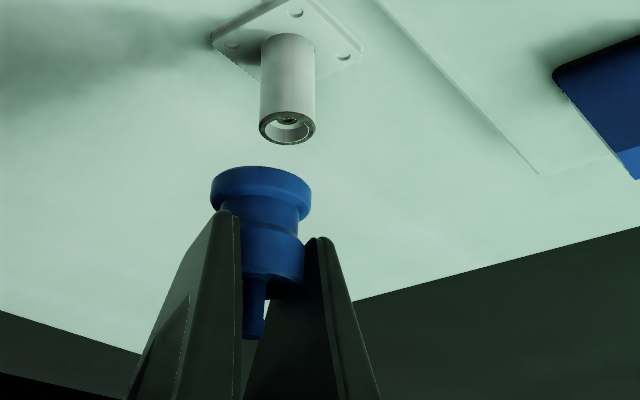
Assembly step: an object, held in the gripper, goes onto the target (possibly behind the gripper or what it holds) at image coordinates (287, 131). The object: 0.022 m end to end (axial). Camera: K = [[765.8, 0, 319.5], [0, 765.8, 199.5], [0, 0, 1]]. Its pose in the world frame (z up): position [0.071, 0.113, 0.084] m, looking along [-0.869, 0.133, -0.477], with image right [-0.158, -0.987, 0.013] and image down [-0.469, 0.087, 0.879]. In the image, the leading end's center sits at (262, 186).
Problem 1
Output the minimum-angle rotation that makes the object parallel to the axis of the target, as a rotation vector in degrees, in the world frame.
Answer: [4, 3, 0]
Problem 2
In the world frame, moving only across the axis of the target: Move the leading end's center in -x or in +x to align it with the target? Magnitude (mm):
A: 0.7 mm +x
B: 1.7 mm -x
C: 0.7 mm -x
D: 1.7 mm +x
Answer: D
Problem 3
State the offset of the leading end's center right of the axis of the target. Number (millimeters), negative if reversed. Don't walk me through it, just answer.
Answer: -3.5
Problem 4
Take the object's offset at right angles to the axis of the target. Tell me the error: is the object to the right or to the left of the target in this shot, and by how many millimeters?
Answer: To the left, 3.5 millimeters
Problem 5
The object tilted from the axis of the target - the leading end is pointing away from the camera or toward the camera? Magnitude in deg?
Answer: 4° toward
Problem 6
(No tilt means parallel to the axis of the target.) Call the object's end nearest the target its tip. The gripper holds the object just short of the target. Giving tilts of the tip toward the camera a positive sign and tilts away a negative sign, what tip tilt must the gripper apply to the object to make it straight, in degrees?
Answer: -4°
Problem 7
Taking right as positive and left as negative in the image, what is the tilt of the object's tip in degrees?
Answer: 3°
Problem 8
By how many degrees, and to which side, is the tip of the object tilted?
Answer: 3° to the right
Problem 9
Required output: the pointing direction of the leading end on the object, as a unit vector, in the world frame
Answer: [0.06, -0.07, -1.00]
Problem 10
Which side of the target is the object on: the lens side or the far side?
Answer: the far side
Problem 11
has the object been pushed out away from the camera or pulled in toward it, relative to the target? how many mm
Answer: pushed out away from the camera, 2.5 mm
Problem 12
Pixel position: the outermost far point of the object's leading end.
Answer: (262, 207)
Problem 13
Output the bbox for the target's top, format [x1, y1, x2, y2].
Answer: [258, 114, 315, 146]
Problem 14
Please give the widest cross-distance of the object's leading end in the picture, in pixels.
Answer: 100
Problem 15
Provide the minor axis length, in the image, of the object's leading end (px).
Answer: 43
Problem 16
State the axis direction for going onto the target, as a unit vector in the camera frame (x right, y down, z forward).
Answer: [-0.01, -0.88, 0.48]
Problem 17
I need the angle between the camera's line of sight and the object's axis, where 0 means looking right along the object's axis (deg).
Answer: 65
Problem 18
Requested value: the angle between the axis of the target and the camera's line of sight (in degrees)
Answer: 56
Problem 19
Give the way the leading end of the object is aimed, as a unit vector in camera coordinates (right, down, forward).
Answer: [0.04, -0.91, 0.42]
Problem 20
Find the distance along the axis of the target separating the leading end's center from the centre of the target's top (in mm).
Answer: 8.1
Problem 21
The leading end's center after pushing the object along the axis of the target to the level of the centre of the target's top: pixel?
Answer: (263, 139)
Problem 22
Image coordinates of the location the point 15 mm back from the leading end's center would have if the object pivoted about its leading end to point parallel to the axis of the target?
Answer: (259, 283)
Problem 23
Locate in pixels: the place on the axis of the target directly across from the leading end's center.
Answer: (286, 178)
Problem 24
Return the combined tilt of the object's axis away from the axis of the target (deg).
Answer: 5
